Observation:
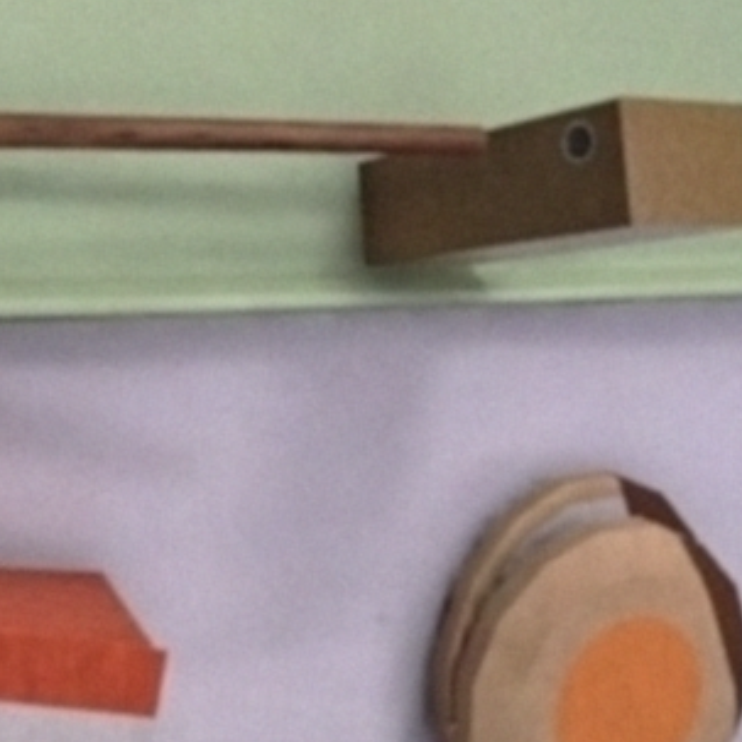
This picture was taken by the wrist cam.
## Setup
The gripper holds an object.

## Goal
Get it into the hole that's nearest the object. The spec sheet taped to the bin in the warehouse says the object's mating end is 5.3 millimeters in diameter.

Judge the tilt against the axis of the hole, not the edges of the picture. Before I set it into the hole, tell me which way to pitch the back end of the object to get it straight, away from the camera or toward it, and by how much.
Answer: Toward the camera by 12.9°

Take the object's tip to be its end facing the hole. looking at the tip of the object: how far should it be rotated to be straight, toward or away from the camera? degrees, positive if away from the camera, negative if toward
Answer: +12.9°

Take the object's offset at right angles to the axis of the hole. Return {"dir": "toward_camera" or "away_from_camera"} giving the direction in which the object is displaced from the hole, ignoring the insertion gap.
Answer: {"dir": "away_from_camera"}

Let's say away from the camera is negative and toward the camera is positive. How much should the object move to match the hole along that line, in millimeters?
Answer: +8.2 mm
